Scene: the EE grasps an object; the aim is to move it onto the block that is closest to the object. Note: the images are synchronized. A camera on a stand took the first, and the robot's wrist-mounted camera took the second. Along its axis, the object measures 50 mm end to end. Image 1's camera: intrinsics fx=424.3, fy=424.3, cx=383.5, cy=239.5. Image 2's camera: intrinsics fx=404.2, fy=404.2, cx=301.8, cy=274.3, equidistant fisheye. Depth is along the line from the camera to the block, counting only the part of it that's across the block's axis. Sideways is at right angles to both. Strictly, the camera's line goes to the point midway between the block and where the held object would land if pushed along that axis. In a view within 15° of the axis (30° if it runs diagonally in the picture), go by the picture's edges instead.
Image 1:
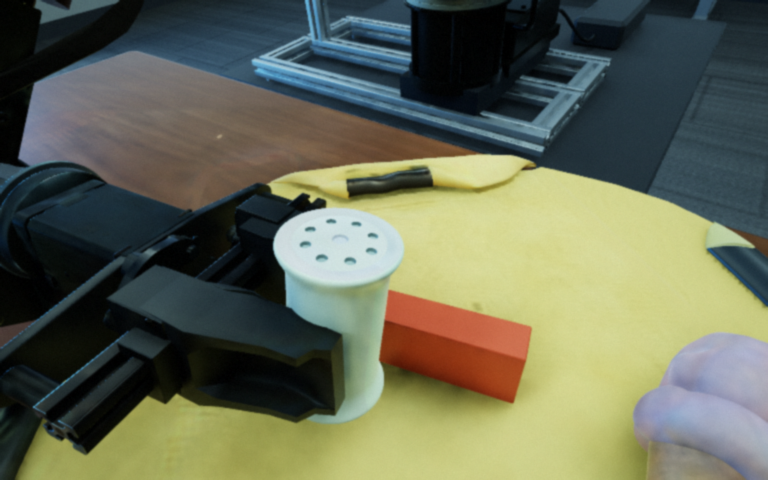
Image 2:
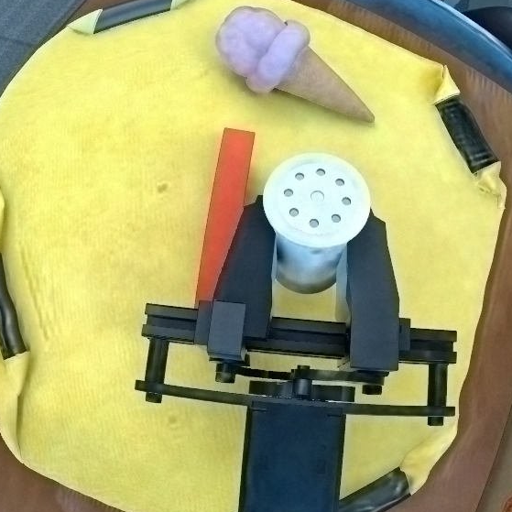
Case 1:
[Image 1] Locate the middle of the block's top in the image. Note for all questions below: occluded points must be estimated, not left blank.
(398, 307)
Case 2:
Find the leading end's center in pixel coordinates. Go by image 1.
(332, 378)
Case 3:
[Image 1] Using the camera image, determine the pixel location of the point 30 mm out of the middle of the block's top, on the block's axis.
(394, 243)
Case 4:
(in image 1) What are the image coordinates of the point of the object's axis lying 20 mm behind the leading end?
(335, 331)
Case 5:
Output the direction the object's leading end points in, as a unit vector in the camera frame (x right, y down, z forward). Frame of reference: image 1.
[-0.10, 0.82, 0.57]
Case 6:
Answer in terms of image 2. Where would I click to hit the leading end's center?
(307, 257)
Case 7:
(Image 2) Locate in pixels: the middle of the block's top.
(223, 226)
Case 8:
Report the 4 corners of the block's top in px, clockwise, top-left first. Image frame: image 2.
(224, 126), (256, 131), (226, 342), (189, 337)
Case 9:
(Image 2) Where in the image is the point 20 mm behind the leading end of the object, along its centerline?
(310, 237)
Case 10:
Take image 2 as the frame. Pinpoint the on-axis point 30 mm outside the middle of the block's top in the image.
(227, 199)
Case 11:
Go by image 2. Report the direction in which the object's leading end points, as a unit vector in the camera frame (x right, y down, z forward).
[-0.05, 0.29, 0.96]
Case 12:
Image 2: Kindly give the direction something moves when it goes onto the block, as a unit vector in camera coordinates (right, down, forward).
[-0.22, 0.16, 0.96]
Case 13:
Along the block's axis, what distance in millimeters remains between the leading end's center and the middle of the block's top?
3.3 mm
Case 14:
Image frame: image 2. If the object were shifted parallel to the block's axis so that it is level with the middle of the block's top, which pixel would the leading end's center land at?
(305, 258)
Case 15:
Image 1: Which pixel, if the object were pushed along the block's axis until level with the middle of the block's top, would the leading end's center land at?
(334, 384)
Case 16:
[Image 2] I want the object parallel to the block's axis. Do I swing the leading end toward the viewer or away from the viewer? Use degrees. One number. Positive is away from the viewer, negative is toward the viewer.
2
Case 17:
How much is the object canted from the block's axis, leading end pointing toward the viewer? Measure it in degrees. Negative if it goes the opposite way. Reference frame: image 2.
2
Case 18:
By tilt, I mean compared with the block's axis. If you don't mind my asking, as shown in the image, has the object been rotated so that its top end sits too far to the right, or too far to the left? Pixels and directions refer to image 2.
Its top end sits 12° too far to the left.
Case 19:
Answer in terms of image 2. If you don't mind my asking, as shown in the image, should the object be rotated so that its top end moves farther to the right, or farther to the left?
Its top end should move 12° farther to the right.
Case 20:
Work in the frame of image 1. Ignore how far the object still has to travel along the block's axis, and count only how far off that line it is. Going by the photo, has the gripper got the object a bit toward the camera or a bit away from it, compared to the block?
A bit toward the camera, 24.4 mm.
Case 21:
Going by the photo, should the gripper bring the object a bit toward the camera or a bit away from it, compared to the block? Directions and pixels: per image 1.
A bit away from the camera, 24.4 mm.
